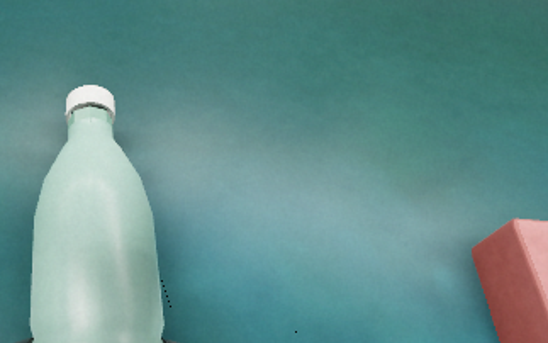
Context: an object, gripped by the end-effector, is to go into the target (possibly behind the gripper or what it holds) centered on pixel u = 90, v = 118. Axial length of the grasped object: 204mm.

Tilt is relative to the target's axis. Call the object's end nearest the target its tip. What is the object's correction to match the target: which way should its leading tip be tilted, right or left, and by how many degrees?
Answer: Right, 2 degrees

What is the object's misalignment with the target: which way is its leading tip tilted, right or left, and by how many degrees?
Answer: Left, 2 degrees

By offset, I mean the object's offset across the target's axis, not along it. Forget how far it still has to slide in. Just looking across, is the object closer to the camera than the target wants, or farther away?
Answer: closer

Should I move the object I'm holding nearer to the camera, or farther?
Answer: I should move it farther.

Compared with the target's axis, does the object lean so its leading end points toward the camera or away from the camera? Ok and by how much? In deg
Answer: 4 degrees toward
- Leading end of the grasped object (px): [89, 120]
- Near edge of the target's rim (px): [90, 104]
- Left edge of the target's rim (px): [68, 119]
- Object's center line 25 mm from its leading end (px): [91, 156]
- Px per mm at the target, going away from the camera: 1.1
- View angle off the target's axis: 48 degrees
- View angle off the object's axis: 53 degrees
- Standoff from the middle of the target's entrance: 15 mm
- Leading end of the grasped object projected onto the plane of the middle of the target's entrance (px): [89, 101]
